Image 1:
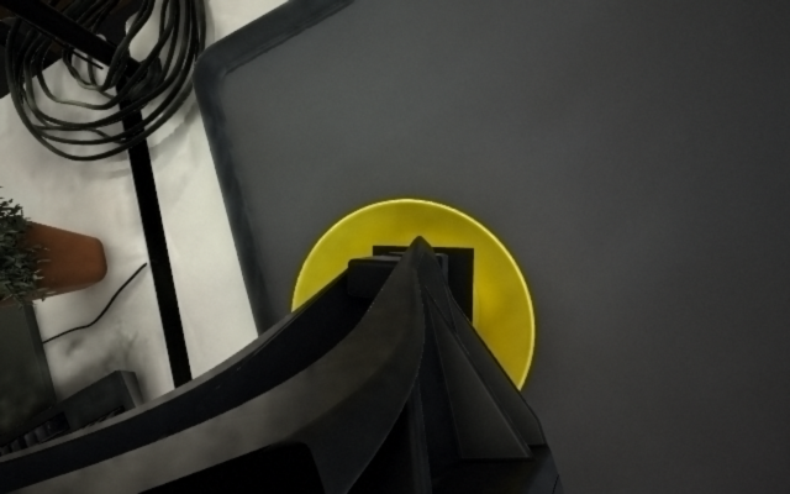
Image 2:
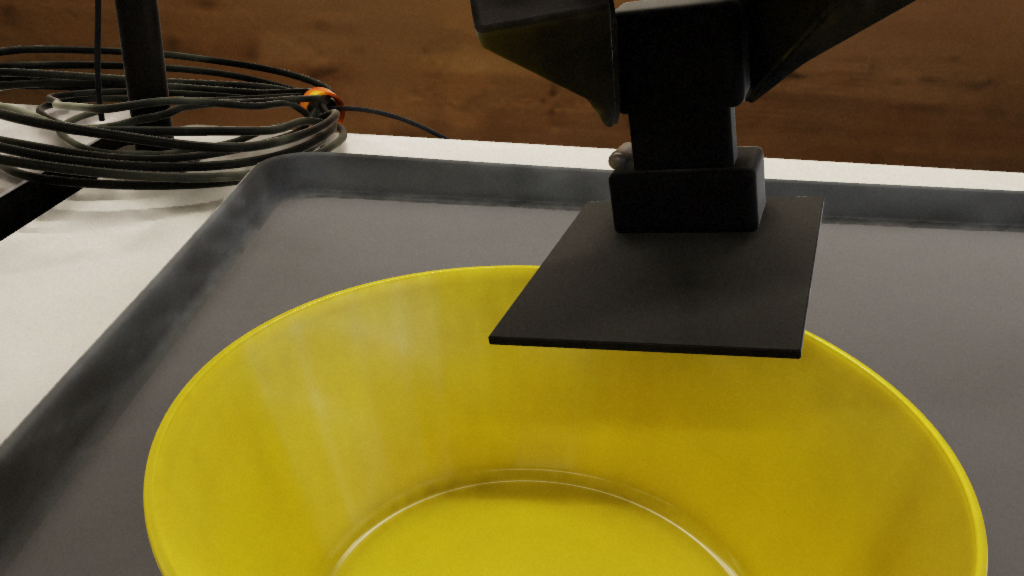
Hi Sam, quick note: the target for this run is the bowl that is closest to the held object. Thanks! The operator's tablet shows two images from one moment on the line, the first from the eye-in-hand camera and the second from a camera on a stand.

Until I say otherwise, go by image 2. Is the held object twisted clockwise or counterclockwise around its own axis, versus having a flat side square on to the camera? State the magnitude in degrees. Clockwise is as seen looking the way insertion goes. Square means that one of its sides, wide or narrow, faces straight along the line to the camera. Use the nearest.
clockwise, 14 deg
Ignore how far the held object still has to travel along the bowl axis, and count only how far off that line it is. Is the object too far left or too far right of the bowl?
right
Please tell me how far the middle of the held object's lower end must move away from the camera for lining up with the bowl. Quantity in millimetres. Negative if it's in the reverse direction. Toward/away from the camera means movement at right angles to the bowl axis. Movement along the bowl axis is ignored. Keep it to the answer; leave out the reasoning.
-12.5
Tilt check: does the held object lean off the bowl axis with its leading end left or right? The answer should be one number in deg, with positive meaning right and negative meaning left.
12
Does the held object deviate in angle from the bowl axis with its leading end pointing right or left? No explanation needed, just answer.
right
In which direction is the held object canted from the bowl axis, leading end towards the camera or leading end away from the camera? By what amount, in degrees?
away, 3 deg
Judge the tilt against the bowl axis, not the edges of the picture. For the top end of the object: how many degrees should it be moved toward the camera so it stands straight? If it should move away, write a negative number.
-3°
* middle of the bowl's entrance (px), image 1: [400, 320]
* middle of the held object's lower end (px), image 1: [419, 307]
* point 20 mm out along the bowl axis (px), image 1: [394, 327]
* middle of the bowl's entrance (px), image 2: [560, 419]
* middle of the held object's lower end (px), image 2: [671, 267]
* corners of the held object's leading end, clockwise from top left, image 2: [587, 207], [824, 202], [800, 360], [488, 345]
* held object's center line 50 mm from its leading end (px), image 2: [649, 40]
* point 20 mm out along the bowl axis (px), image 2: [567, 343]
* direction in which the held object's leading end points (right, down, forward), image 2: [0.17, 0.88, 0.44]
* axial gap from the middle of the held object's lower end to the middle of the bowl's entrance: 35.4 mm
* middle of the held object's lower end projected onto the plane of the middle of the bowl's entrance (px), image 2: [652, 402]
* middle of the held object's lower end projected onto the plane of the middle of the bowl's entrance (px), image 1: [425, 299]
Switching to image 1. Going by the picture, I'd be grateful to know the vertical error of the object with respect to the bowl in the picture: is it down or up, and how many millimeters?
Up, 15.7 mm
